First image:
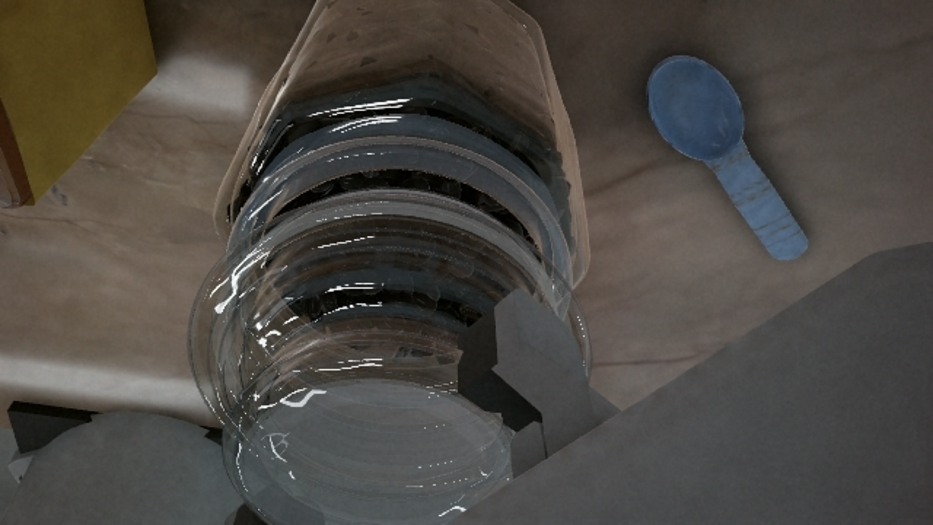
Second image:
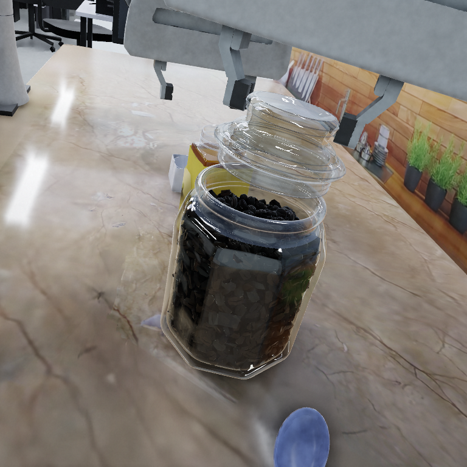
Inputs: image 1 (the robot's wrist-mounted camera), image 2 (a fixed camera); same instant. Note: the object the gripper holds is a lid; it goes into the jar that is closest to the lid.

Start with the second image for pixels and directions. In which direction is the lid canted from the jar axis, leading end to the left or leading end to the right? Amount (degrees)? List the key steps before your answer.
Leading end at (272, 171)
30 mm back along its center line: (286, 130)
If it were straight, that would be at (283, 130)
The difference has a component of 2.8 px to the right
At about 1.5 px/mm, that's 2.8 / 1.5 = 1.9 mm
Its tail end leans asin(1.9 / 30) = 4° that way, so its leading end points to the left
=> left, 4 degrees
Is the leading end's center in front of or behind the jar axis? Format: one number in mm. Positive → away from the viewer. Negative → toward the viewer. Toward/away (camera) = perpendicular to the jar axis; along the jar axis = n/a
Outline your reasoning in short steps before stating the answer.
The second image: leading end at (272, 171), jar at (262, 189)
The first image: leading end at (398, 325), jar at (400, 302)
Let g be the gap along the axis, d the offset away from the second image's camera, and s the offset to the right in the second image
s ≈ 3.8 mm
In the second image it looks 13.5 mm out along the axis: 0.91 g + 0.41 d = 13.5
In the first image it looks 0.0 mm across the axis (right is positive): -0.88 d + 0.48 s = 0.0
Solving: g = 13.9 mm, d = 2.1 mm
=> +2.1
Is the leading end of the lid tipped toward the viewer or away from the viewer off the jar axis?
toward
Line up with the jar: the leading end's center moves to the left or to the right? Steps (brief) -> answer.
Leading end at (272, 171), jar at (262, 189)
Gap along the axis ≈ 13.9 mm
Pushed straight in, it lands at (267, 189)
Its miss has a component of 5.4 px to the right
Scale that way ≈ 1.39 px/mm
Offset = 5.4 / 1.39 = 3.9 mm
=> left
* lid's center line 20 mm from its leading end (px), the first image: (391, 380)
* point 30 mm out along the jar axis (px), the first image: (392, 385)
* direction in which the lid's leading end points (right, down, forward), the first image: [-0.01, -0.56, 0.83]
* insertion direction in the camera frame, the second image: [-0.20, 0.84, 0.51]
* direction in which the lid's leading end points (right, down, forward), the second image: [-0.26, 0.84, 0.47]
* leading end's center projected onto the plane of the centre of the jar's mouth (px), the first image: (402, 290)
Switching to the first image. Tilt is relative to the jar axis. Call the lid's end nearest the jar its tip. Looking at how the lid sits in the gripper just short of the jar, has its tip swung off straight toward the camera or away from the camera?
Its tip has swung 5° away from the camera.
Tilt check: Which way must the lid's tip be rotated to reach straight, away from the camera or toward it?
The tip must be rotated 5° toward the camera.
